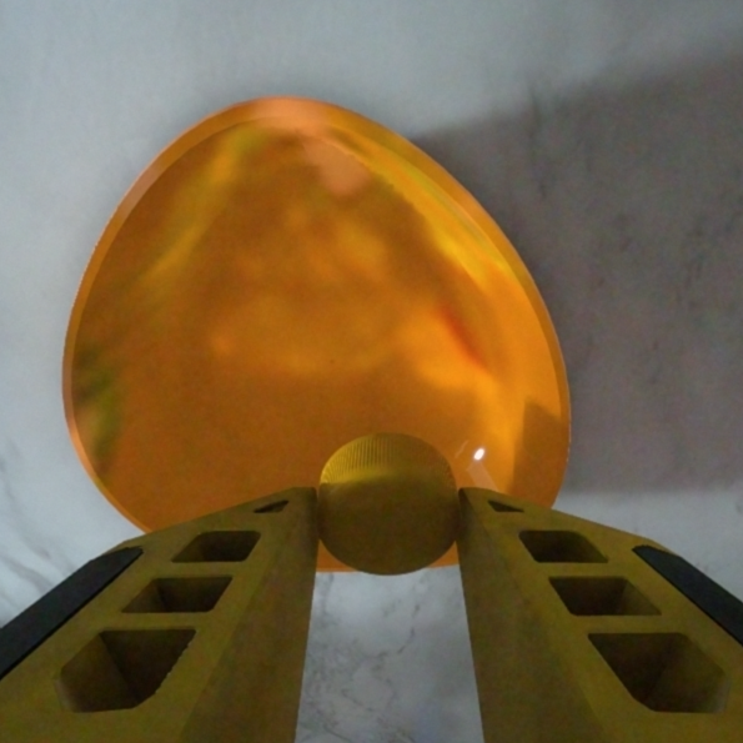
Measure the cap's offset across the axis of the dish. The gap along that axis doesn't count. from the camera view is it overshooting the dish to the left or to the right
to the right
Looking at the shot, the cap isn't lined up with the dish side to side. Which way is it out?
Right
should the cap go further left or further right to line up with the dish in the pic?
further left
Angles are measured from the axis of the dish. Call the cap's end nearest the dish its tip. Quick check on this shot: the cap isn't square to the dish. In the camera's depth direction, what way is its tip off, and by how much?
Away from the camera, 3°
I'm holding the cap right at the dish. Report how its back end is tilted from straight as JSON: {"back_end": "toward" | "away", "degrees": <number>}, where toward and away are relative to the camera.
{"back_end": "toward", "degrees": 3}
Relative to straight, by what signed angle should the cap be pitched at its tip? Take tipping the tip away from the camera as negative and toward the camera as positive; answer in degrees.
+3°
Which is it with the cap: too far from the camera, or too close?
Too far from the camera, 13.4 mm.
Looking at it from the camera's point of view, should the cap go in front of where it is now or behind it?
front
